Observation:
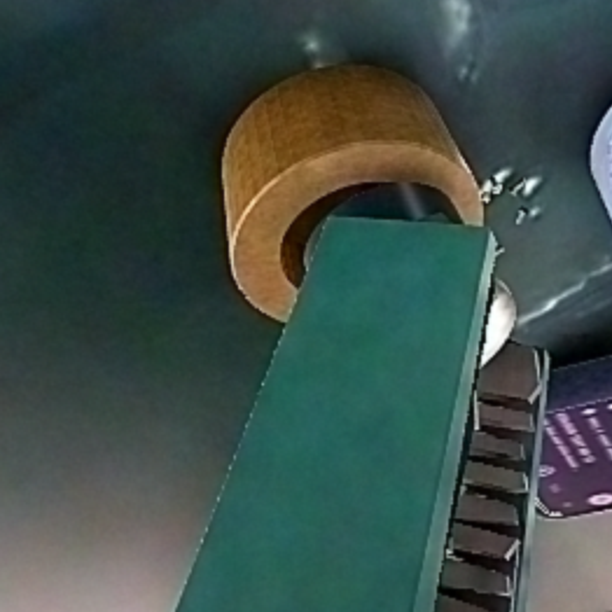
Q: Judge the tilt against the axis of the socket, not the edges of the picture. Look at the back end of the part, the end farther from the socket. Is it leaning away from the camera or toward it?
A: Away

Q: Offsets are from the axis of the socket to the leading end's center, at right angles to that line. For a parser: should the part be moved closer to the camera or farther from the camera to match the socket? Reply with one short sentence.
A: It should be moved farther from the camera.

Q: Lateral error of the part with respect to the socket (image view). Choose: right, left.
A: Right

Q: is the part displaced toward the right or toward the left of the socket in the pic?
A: toward the right

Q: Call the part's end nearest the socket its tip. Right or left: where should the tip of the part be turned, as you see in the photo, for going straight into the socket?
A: right

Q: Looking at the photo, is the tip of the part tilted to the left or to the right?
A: To the left.
